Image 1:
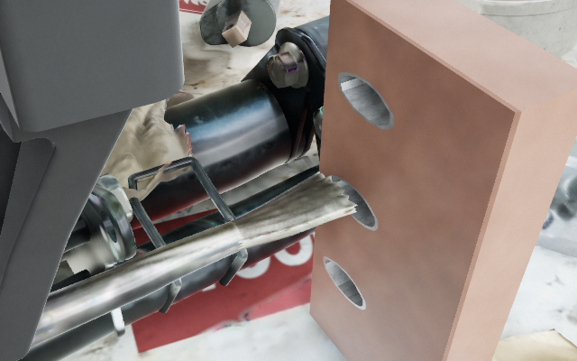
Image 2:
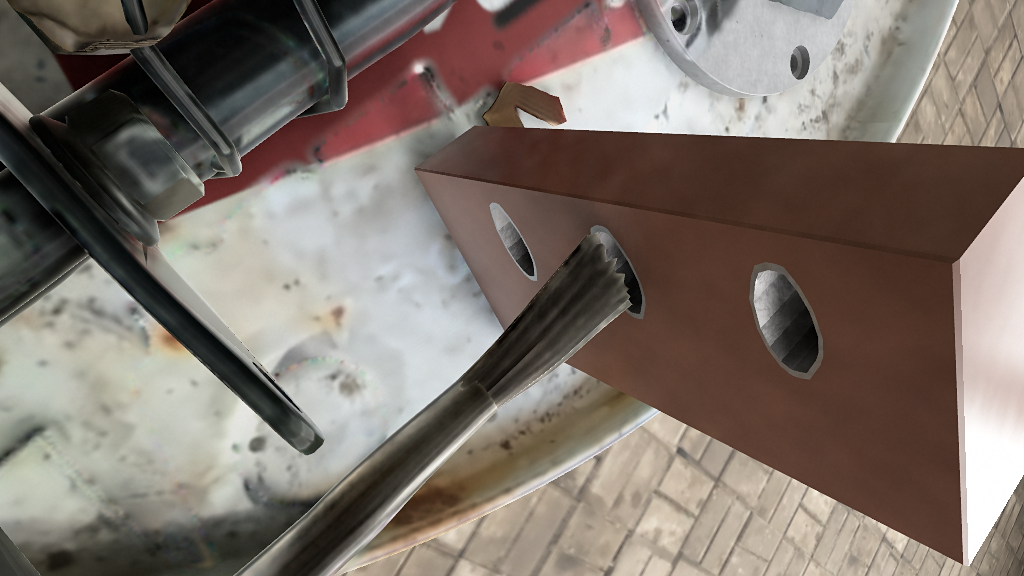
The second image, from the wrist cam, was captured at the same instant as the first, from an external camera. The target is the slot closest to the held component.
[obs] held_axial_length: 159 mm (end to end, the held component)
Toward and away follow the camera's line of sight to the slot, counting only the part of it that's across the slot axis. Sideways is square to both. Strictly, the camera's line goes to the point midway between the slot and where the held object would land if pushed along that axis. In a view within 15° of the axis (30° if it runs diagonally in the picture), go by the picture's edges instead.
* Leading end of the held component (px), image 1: (339, 190)
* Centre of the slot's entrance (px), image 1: (352, 201)
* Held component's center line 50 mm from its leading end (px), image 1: (159, 265)
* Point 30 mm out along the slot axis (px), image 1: (252, 245)
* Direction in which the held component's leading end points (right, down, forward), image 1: [0.85, -0.33, 0.41]
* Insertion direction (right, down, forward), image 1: [0.85, -0.33, 0.42]
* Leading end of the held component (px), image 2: (613, 267)
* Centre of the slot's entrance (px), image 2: (619, 274)
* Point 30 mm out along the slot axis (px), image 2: (494, 388)
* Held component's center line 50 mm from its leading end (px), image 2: (375, 477)
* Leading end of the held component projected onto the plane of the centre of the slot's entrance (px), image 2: (620, 260)
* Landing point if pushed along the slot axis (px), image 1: (345, 188)

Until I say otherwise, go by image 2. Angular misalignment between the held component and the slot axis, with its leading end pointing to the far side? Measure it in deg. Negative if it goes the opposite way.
0

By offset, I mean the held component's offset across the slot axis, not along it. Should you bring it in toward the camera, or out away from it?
Out away from it

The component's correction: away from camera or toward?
Away from the camera.

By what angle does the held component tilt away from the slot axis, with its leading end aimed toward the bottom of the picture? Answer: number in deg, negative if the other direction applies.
1

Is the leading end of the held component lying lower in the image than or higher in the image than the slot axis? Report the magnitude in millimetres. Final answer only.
Higher, 2 mm

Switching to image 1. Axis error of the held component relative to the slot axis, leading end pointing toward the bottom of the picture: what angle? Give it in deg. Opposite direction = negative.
0

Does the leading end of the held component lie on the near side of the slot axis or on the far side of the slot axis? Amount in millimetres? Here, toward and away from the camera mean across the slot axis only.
Far side, 1 mm

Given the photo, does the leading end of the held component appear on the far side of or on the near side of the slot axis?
Far side
